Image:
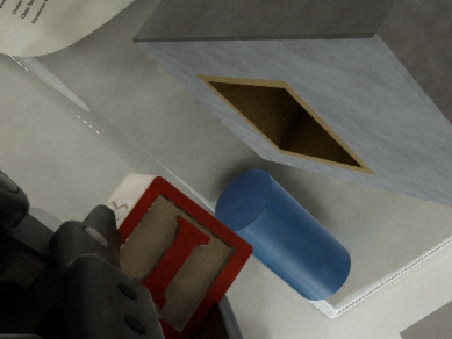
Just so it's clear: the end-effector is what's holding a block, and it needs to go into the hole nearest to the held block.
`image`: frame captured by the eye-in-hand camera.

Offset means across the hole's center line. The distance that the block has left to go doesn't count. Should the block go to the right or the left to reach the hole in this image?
The right
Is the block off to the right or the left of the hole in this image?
The left
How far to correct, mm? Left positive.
-8 mm
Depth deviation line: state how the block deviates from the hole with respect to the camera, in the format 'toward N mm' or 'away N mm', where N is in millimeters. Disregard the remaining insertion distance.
away 7 mm
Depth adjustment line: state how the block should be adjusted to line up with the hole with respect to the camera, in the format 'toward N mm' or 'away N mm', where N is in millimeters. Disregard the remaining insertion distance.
toward 7 mm
